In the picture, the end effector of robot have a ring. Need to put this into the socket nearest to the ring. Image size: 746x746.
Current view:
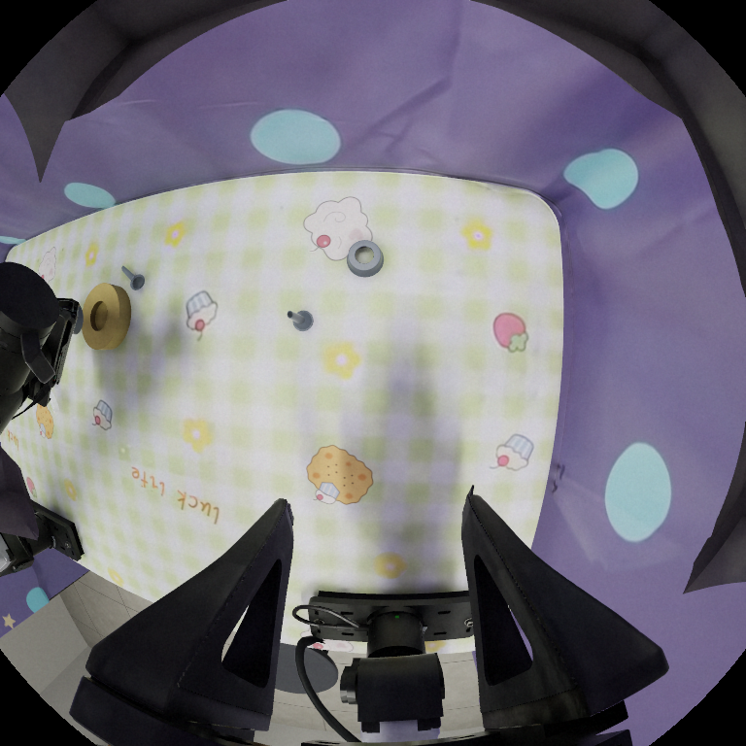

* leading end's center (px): (75, 318)
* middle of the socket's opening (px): (98, 315)
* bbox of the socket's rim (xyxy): [90, 300, 107, 331]
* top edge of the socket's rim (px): (100, 300)
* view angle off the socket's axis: 51°
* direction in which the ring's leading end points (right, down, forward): [0.06, -0.16, 0.99]
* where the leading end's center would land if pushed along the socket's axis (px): (96, 321)
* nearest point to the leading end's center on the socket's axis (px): (77, 313)

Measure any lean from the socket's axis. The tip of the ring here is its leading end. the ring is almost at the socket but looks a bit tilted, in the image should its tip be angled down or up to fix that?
its tip should be angled down.

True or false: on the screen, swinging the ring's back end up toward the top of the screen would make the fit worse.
False

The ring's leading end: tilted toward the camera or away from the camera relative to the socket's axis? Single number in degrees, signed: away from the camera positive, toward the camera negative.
-1

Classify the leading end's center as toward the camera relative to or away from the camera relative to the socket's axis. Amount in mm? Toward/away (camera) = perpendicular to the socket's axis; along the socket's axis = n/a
Can't tell exactly from this view: probably between 2.0 mm toward and 8.0 mm away. A closer look or another angle would help.
